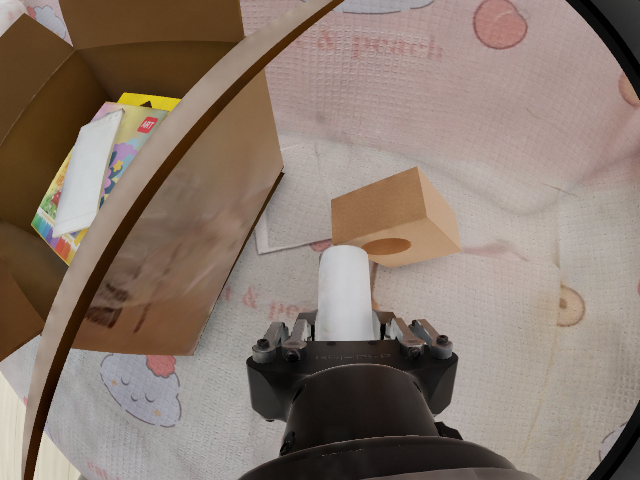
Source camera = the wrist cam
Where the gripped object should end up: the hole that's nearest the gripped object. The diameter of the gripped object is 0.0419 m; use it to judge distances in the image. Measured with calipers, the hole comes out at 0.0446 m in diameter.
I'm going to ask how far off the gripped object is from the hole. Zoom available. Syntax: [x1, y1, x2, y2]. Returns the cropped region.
[230, 170, 460, 400]
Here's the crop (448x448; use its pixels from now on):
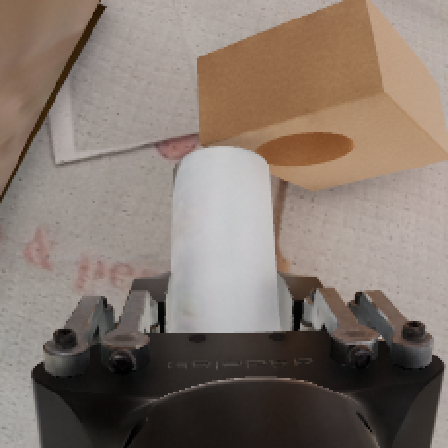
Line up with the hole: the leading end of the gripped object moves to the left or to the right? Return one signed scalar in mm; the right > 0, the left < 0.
37.5
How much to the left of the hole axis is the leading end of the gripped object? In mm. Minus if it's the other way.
37.5
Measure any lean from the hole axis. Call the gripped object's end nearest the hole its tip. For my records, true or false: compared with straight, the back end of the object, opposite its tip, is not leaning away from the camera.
True
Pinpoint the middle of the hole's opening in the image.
(304, 150)
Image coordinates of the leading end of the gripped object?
(221, 171)
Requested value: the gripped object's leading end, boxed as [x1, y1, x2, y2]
[173, 146, 268, 193]
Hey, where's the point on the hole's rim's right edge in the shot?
(353, 146)
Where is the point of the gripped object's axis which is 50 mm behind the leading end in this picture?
(223, 280)
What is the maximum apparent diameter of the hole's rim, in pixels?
100 px
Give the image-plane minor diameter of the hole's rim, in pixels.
32 px
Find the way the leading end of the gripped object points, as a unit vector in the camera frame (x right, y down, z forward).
[0.01, -0.84, 0.54]
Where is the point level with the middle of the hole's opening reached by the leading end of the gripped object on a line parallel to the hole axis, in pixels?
(220, 155)
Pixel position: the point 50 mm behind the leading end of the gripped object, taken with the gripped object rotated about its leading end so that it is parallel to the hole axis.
(225, 285)
